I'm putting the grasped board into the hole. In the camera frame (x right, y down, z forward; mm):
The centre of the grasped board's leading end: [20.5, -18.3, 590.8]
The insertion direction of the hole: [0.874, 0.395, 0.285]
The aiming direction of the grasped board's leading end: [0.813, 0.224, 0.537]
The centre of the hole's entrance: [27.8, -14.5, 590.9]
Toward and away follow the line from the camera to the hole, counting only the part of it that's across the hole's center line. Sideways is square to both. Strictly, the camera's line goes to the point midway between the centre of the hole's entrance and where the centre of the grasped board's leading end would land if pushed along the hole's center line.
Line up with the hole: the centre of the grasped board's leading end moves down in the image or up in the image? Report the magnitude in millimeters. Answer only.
0.4 mm down

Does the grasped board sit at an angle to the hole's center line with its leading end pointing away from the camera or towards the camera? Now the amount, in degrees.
17° away

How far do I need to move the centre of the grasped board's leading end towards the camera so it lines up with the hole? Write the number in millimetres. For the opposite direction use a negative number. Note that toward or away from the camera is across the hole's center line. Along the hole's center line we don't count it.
2.3

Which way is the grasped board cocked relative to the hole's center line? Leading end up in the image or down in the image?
Up
